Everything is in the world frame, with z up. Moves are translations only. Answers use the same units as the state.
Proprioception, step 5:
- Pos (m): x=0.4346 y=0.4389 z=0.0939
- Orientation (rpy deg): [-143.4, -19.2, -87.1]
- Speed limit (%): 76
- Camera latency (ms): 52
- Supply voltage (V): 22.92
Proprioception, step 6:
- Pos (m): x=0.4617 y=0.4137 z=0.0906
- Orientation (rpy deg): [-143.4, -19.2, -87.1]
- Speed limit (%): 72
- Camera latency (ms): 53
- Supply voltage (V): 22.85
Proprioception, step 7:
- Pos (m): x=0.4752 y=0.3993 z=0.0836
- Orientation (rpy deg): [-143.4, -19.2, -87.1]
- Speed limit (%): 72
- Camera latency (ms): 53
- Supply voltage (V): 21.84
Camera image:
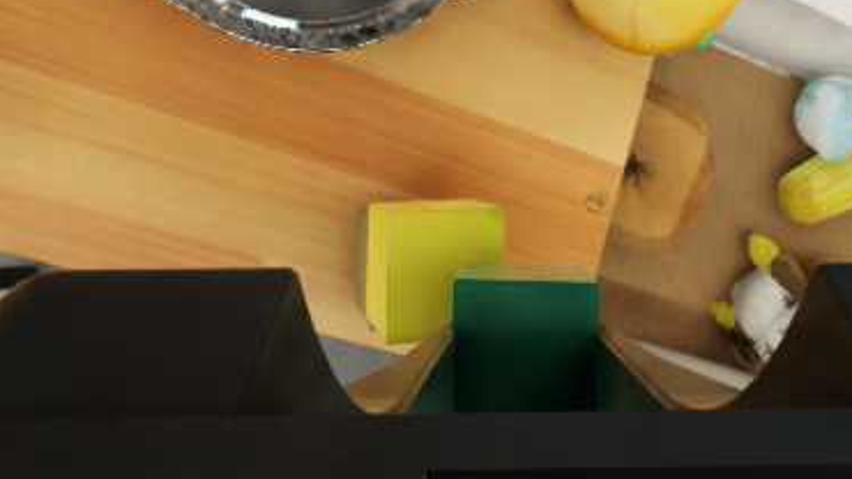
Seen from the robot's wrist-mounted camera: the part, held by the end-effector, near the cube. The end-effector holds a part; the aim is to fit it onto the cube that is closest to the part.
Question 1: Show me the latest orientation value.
[-143.4, -19.2, -87.1]
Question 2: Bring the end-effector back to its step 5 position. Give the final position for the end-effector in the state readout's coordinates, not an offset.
x=0.4346 y=0.4389 z=0.0939
